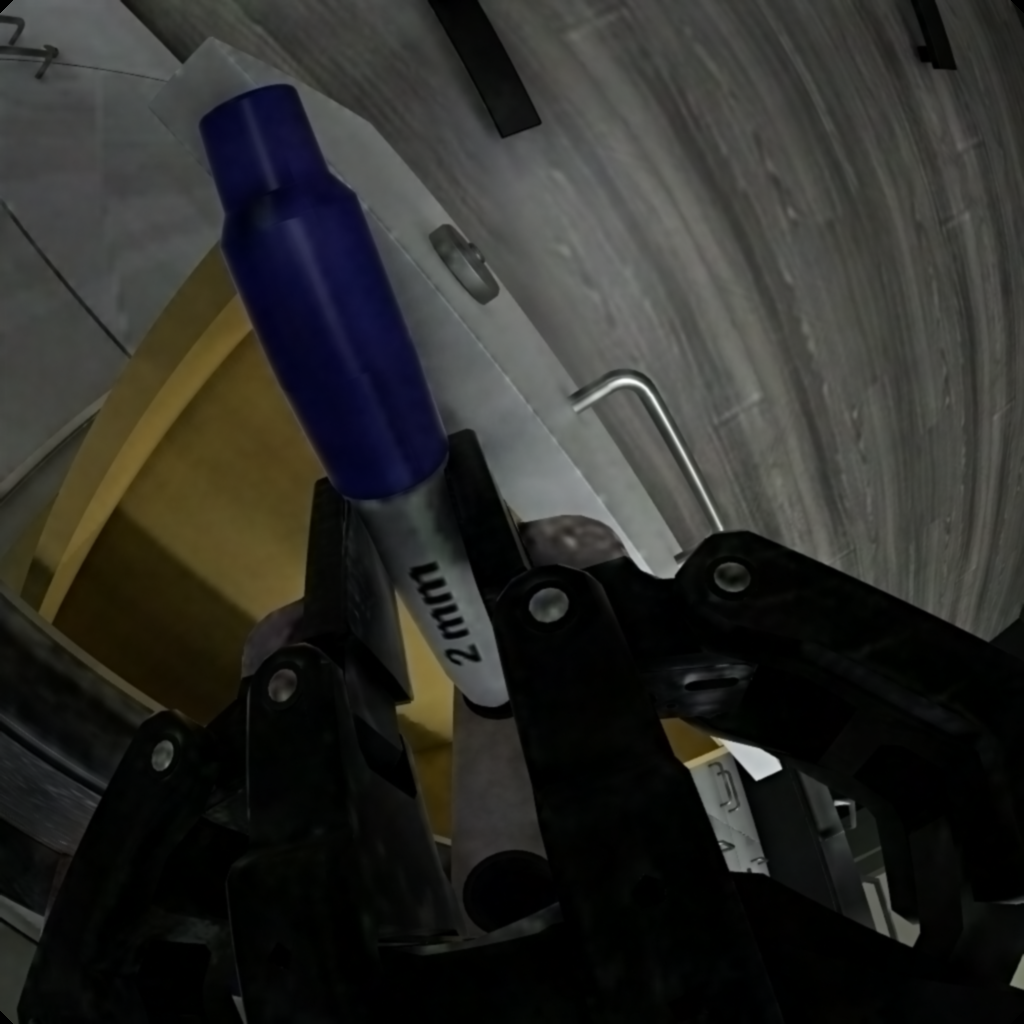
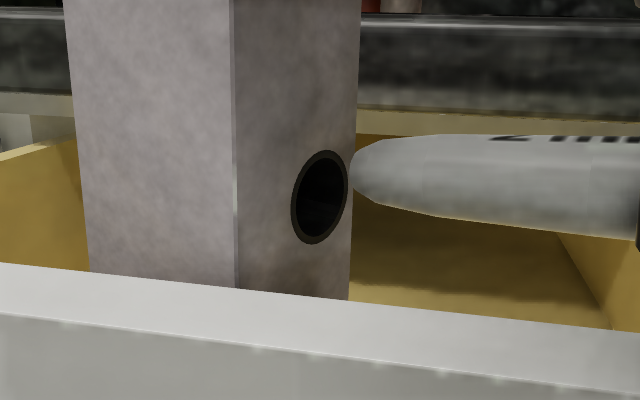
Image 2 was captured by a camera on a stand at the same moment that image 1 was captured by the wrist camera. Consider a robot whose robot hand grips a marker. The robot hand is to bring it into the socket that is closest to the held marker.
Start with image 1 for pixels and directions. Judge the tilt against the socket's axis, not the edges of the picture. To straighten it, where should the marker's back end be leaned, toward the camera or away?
It should be leaned away from the camera.
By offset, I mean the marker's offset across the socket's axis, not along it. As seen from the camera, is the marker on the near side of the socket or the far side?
near
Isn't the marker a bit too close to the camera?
Yes
